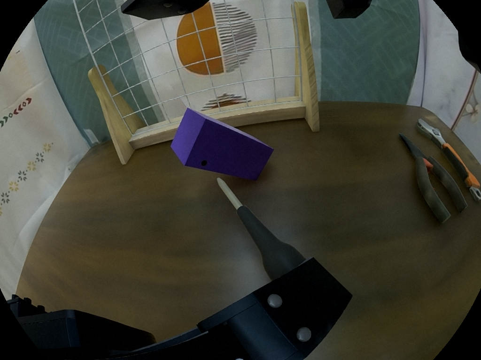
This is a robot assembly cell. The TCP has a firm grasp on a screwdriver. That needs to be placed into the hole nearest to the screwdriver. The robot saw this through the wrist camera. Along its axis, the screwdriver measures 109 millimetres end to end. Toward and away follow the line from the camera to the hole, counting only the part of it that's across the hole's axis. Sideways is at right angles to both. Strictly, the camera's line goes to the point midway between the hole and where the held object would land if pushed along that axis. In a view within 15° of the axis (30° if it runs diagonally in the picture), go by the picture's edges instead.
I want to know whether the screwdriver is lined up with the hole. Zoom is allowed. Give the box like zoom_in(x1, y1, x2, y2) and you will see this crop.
zoom_in(170, 130, 270, 230)
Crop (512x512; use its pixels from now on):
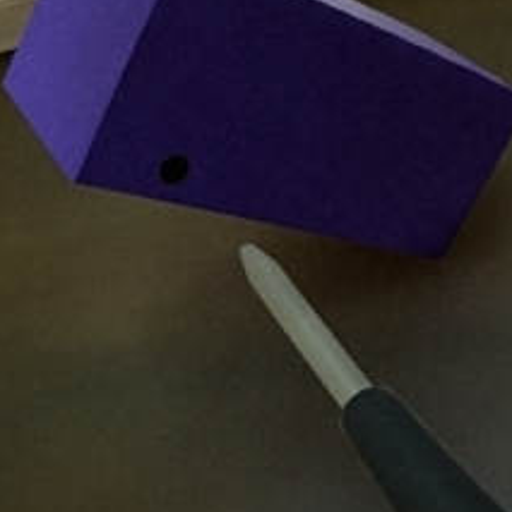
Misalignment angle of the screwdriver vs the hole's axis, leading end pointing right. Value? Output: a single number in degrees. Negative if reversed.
4
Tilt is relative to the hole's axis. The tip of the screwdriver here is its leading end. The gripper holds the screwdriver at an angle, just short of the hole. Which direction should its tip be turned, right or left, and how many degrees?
Left, 4 degrees
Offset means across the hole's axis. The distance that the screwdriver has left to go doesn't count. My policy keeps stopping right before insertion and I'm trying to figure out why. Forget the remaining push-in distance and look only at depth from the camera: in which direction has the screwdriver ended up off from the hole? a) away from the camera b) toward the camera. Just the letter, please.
b
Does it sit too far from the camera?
No.
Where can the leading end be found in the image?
(246, 250)
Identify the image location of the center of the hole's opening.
(174, 170)
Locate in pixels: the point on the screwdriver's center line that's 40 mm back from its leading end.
(387, 436)
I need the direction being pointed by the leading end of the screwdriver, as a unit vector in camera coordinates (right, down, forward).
[-0.50, -0.56, 0.66]
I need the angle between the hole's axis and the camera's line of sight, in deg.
39°
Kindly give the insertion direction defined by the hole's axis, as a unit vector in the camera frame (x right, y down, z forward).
[-0.57, -0.52, 0.64]
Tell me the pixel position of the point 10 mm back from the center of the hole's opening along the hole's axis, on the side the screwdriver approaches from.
(200, 197)
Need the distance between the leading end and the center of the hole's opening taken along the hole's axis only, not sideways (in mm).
28.4 mm
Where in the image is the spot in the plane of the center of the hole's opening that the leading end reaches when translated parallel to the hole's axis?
(166, 163)
